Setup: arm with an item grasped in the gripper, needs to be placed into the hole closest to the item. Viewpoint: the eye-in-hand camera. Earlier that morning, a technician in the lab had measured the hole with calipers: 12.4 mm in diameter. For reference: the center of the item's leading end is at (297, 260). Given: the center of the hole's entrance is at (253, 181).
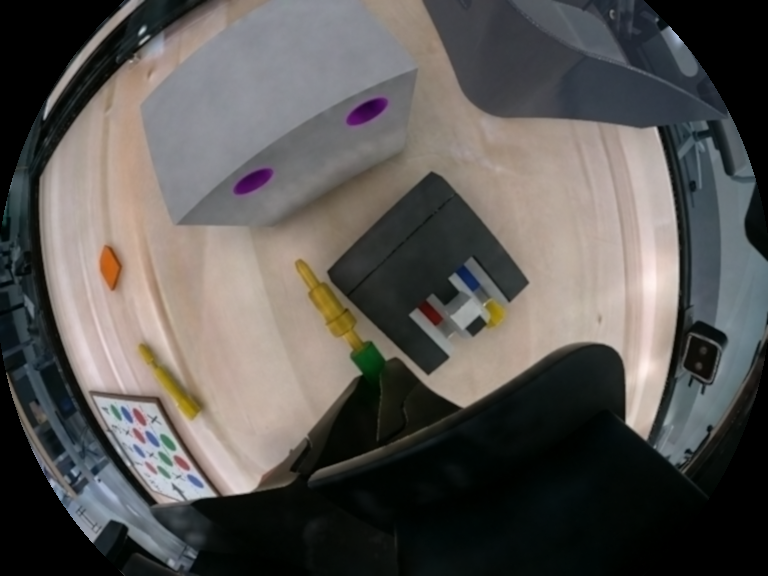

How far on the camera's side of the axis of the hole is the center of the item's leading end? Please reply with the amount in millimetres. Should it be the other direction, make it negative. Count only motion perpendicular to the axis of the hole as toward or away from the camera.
-6.8
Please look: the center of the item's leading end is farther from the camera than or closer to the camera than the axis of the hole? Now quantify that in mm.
farther, 6.8 mm
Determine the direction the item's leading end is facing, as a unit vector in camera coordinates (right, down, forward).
[-0.55, -0.82, -0.16]
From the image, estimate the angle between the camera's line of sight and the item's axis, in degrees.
84 degrees
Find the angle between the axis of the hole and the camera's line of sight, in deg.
66 degrees
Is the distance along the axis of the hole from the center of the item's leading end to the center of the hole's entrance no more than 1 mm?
no
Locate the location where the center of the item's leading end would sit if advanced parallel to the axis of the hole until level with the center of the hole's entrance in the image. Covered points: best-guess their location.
(258, 187)
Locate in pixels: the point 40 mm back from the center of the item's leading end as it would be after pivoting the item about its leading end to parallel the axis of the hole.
(358, 361)
